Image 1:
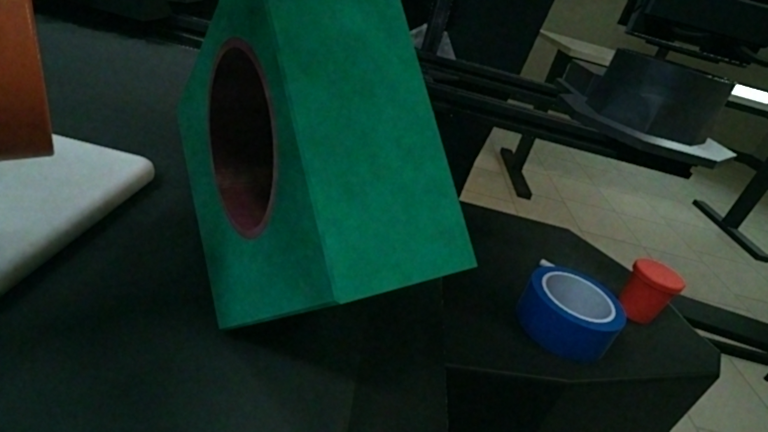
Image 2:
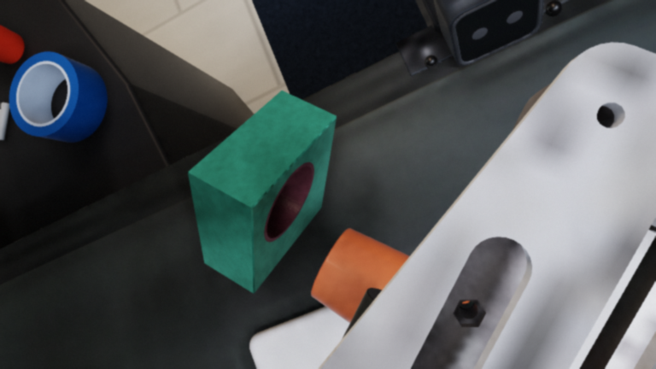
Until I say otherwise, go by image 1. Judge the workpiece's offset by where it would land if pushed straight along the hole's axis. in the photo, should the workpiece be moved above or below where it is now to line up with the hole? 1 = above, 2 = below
2

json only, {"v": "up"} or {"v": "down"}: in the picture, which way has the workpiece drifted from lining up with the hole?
{"v": "up"}

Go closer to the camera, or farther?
Closer.

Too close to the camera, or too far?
Too far.

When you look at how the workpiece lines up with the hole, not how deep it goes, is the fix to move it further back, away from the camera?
No
